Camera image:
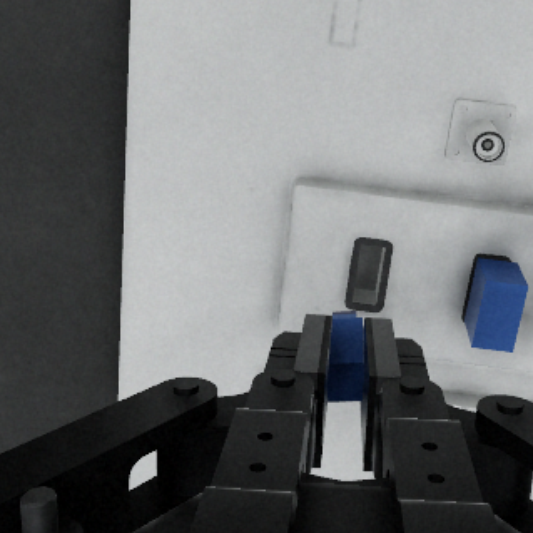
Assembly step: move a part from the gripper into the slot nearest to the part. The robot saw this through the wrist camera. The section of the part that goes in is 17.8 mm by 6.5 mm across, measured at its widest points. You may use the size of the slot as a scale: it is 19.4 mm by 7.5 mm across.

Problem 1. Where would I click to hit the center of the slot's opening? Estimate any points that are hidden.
[368, 275]
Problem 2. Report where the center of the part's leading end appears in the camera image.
[346, 342]
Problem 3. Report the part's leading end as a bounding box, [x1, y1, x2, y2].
[332, 310, 359, 374]
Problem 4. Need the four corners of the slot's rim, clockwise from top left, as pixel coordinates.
[360, 243], [386, 247], [376, 306], [351, 303]
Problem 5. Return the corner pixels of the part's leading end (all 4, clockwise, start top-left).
[332, 311], [356, 310], [359, 373], [335, 374]
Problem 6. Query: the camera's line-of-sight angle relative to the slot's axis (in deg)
24°
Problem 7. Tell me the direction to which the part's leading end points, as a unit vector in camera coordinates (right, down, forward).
[0.03, -0.22, 0.98]
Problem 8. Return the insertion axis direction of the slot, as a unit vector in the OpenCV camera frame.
[0.04, -0.36, 0.93]
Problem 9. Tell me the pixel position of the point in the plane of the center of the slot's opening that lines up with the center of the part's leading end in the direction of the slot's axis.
[347, 298]
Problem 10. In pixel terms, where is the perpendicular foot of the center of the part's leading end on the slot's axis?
[370, 318]
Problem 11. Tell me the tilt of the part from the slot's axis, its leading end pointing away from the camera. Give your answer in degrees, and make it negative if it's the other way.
9
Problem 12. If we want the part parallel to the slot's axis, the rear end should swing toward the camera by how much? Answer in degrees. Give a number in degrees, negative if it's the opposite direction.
-9
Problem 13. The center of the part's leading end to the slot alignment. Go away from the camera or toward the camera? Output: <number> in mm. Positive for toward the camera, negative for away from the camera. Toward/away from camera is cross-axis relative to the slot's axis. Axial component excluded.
7.4
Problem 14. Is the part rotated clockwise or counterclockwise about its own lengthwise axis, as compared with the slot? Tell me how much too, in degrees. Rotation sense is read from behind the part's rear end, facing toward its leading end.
counterclockwise, 11°
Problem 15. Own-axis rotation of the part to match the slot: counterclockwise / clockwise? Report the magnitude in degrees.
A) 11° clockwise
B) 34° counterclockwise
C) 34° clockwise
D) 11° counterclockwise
A
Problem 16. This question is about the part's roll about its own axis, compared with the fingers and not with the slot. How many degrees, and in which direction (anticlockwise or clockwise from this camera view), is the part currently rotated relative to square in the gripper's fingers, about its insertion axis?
6°, anticlockwise
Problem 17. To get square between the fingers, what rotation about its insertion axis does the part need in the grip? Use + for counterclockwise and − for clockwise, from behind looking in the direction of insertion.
-6°
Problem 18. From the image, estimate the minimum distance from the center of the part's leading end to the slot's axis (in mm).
9.8 mm
